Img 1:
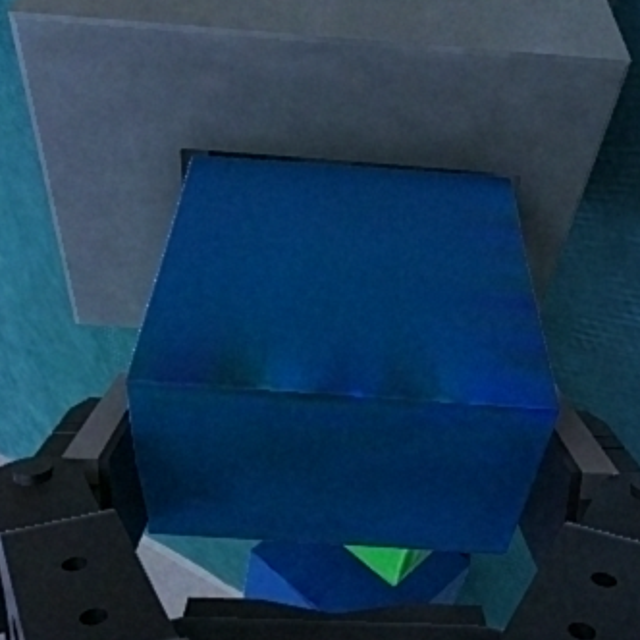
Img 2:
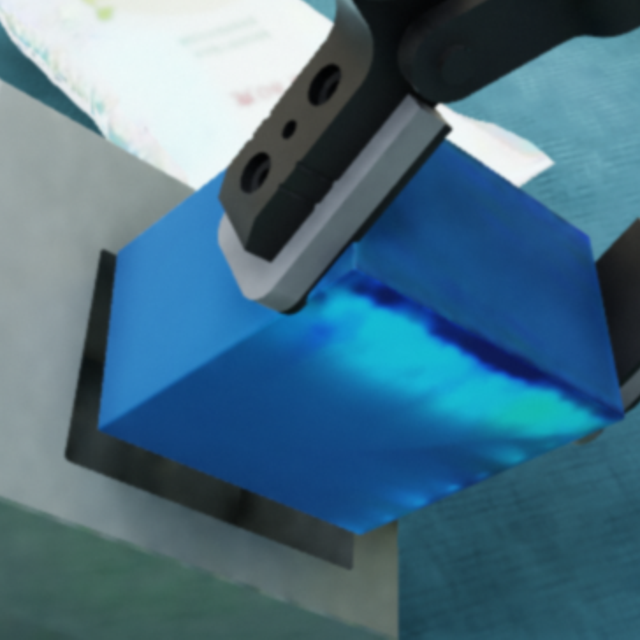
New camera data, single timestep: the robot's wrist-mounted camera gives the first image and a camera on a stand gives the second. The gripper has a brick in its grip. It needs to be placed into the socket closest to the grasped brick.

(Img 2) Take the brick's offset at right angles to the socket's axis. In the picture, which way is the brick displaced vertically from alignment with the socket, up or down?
Up
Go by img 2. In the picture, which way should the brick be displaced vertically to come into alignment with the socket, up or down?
Down
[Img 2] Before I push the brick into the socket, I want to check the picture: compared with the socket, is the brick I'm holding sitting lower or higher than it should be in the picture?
higher
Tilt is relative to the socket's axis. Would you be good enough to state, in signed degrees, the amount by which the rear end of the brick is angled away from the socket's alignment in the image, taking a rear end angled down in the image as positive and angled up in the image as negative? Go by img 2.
-3°
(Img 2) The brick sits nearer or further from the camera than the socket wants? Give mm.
Further, 1.8 mm.
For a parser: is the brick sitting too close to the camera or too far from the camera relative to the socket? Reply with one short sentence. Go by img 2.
It is too far from the camera.
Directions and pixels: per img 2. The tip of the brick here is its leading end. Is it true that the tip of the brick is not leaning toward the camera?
No
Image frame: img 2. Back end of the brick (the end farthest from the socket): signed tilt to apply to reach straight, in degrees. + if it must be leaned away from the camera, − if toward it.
-3°
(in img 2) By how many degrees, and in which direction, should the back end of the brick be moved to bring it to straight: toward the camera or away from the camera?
3°, toward the camera
